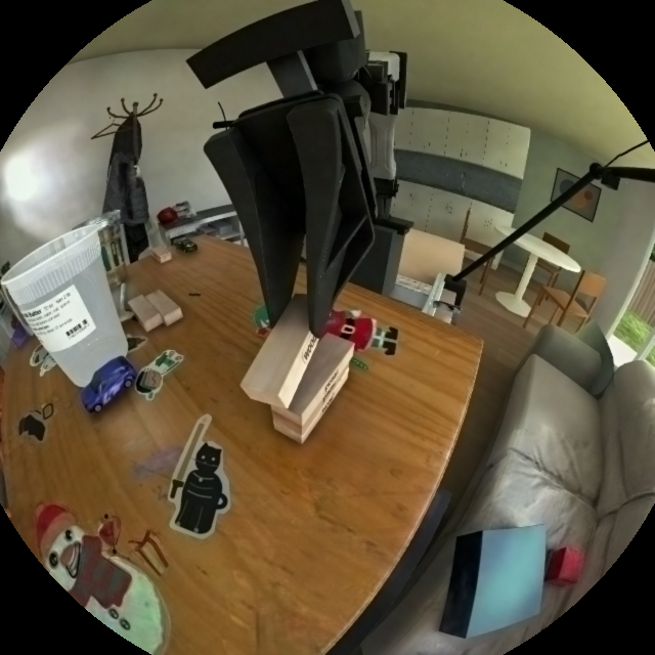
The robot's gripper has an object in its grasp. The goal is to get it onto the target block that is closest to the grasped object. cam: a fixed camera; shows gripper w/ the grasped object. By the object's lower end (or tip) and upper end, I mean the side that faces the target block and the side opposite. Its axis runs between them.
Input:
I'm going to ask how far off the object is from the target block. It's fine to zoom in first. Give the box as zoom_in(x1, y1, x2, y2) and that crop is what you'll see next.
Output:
zoom_in(160, 230, 380, 450)
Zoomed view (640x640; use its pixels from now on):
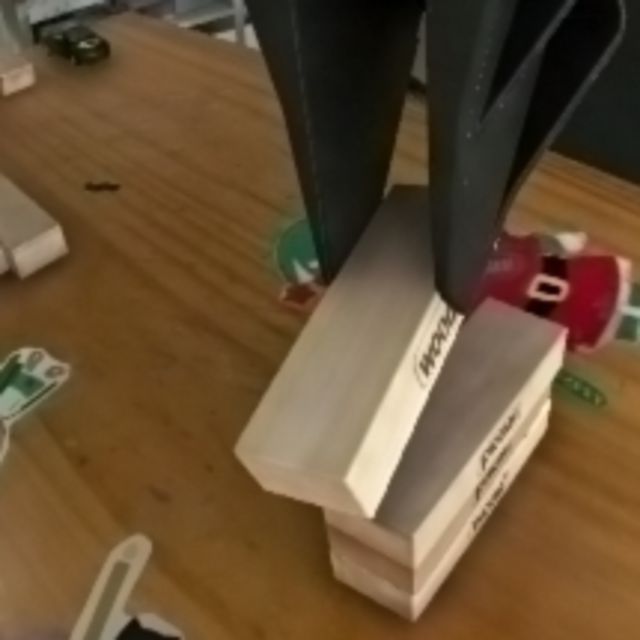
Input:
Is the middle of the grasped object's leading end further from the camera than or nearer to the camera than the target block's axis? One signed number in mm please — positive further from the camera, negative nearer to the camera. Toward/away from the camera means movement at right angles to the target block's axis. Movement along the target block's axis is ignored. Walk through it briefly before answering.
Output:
Lower end at (392, 351), target block at (456, 398)
Gap along the axis ≈ 20.8 mm
Pushed straight on, it lands at (395, 417)
Its miss has a component of 19.2 px nearer to the camera
Scale that way ≈ 3.2 px/mm
Offset = 19.2 / 3.2 = 6.0 mm
=> -6.0
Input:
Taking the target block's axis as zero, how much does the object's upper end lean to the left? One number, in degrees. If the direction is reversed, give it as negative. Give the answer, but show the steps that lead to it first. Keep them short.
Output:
Lower end at (392, 351)
10 mm back along its center line: (378, 320)
If it were straight, that would be at (391, 315)
The difference has a component of 12.6 px to the left
At about 4.98 px/mm, that's 12.6 / 4.98 = 2.5 mm
Its upper end leans asin(2.5 / 10) = 14° that way, so its lower end points to the right
=> 14
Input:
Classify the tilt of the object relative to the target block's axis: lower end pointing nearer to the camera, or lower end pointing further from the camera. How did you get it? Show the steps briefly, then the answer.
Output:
Lower end at (392, 351)
10 mm back along its center line: (378, 320)
If it were straight, that would be at (391, 315)
The difference has a component of 3.1 px nearer to the camera
At about 3.29 px/mm, that's 3.1 / 3.29 = 0.9 mm
Its upper end leans asin(0.9 / 10) = 5° that way, so its lower end points further from the camera
=> Further
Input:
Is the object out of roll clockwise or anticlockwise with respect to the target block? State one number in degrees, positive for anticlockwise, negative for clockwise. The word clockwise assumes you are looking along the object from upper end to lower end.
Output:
10
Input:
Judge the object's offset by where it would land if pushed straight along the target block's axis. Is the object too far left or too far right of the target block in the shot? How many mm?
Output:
Left, 14.1 mm
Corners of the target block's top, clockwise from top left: (487, 293), (571, 326), (414, 540), (313, 484)
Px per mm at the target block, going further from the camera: 3.1
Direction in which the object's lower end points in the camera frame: [0.19, 0.70, 0.69]
